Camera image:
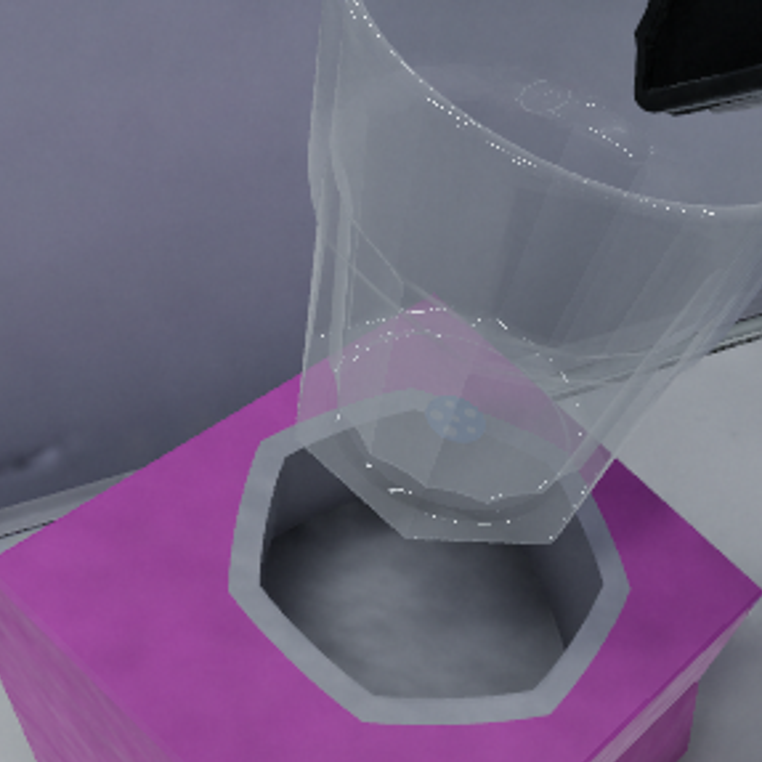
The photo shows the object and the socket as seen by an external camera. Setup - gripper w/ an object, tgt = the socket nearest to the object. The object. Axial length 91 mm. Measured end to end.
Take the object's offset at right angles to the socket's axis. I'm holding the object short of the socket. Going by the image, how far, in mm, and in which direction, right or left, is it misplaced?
4.5 mm, left
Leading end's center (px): [453, 423]

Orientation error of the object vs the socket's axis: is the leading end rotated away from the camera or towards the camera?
Towards

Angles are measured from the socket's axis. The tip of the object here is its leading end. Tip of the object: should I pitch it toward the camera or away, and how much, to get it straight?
Away, 5.6°
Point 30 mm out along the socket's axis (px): [462, 469]
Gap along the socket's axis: 29.8 mm
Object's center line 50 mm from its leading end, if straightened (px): [511, 244]

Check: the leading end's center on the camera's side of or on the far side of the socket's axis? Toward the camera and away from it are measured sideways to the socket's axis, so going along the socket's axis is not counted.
Far side

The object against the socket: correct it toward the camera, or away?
toward the camera
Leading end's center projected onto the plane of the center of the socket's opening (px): [427, 506]
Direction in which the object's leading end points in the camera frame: [-0.36, 0.55, 0.76]
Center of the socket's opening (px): [434, 550]
